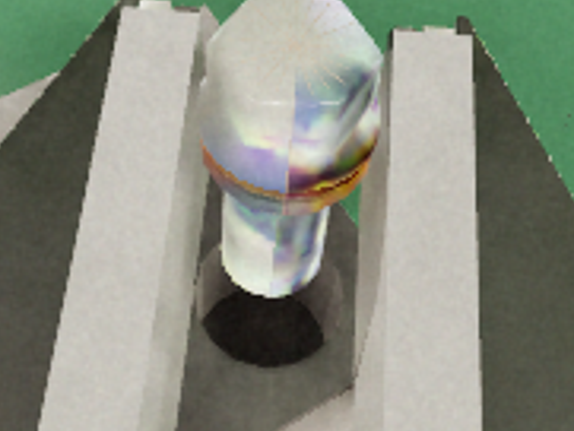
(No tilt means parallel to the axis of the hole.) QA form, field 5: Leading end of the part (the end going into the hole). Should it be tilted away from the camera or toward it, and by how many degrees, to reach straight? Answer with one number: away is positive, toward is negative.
9°
